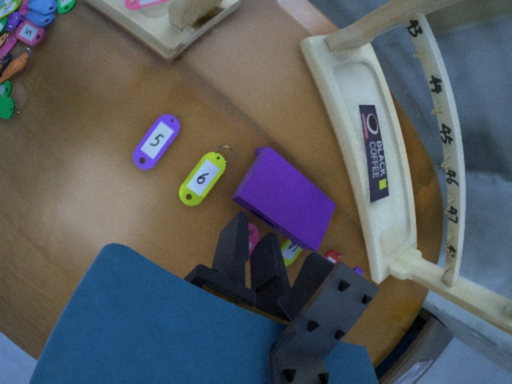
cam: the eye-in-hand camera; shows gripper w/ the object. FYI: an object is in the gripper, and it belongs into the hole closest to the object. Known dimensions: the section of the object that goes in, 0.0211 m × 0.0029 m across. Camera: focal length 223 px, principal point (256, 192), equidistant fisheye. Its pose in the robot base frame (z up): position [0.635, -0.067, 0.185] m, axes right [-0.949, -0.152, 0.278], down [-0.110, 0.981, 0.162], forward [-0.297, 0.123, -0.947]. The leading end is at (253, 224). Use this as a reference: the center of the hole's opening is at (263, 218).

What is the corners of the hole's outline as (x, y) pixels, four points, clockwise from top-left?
(249, 210), (252, 210), (276, 227), (273, 227)
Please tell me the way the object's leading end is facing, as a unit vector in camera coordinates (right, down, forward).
[0.48, -0.82, 0.31]
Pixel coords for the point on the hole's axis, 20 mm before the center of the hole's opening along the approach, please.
(249, 243)
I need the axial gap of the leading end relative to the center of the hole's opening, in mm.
6.5 mm
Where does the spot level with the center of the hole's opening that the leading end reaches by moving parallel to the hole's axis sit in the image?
(257, 217)
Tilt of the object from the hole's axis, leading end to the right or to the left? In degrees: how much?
right, 1 deg
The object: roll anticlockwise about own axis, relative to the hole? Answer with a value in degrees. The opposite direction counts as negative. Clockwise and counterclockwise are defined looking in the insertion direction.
-12
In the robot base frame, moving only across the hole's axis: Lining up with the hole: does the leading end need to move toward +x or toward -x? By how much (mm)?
-x, 2.9 mm
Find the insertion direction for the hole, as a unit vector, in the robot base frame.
[-0.46, -0.81, -0.35]
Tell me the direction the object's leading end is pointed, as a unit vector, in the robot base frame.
[-0.46, -0.84, -0.29]
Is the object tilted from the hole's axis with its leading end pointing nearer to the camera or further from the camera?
nearer
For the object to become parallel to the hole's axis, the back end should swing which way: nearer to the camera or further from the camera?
nearer
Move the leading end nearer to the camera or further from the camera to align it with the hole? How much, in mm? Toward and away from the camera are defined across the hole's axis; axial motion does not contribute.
Hard to tell from this view: somewhere between 12.0 mm nearer and 1.0 mm nearer. A closer look or another angle would help.
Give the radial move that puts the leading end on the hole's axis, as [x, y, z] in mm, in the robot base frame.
[-2.9, -0.3, 4.5]
